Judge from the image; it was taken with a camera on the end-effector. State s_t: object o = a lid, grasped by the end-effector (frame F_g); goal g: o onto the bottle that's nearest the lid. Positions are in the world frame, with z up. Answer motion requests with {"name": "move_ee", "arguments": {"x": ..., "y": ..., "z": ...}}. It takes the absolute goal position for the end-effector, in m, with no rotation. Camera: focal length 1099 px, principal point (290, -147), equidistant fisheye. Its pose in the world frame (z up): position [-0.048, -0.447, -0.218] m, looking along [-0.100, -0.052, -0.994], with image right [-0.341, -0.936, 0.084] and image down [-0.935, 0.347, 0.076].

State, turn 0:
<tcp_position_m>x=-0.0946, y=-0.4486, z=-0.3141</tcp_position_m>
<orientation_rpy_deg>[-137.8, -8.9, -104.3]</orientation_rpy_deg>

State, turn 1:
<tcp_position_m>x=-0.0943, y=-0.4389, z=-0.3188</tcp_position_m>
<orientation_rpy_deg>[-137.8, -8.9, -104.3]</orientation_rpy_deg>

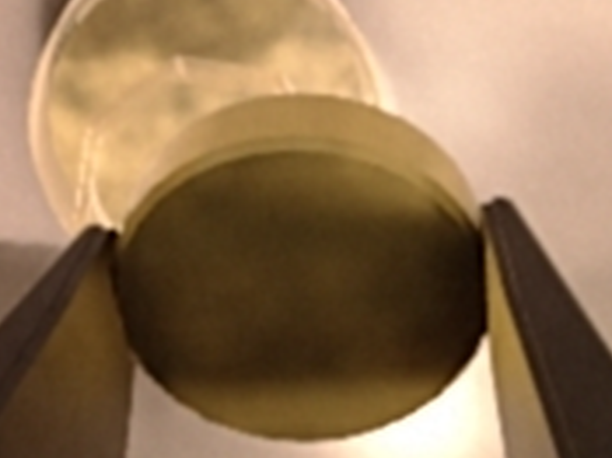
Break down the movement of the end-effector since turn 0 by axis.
x=0.0003, y=0.0097, z=-0.0047
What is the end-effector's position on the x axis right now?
-0.0943 m
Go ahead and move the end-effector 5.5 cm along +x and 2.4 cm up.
{"name": "move_ee", "arguments": {"x": -0.0393, "y": -0.4389, "z": -0.2948}}
